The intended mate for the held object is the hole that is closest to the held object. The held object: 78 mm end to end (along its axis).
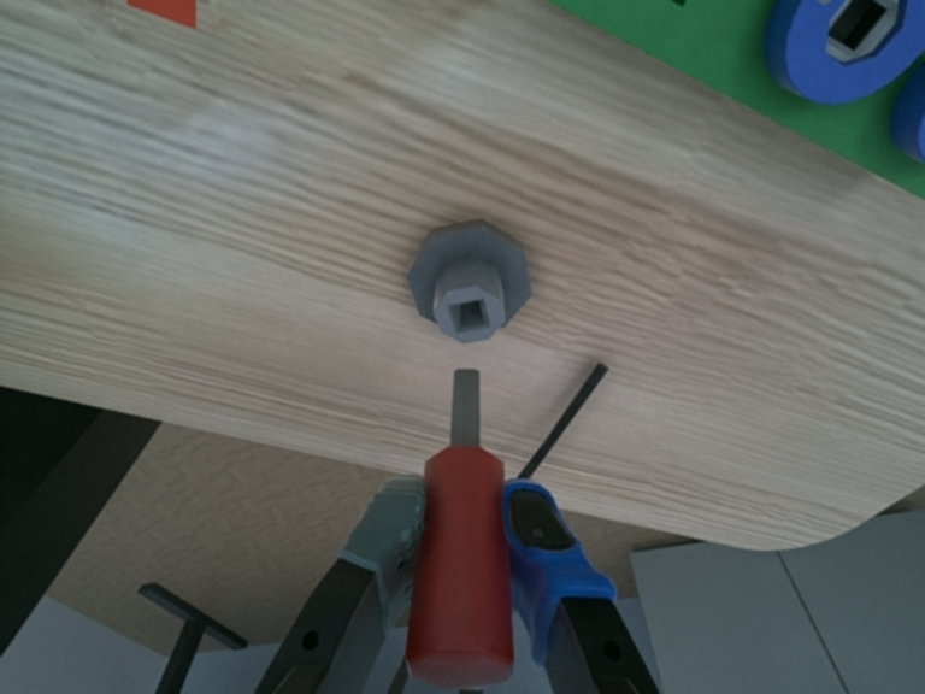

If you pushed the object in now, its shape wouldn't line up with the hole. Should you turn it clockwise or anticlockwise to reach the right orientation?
Turn it anticlockwise.
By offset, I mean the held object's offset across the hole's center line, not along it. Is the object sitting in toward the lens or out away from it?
in
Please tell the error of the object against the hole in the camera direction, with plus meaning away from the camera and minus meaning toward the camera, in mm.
-2.1 mm
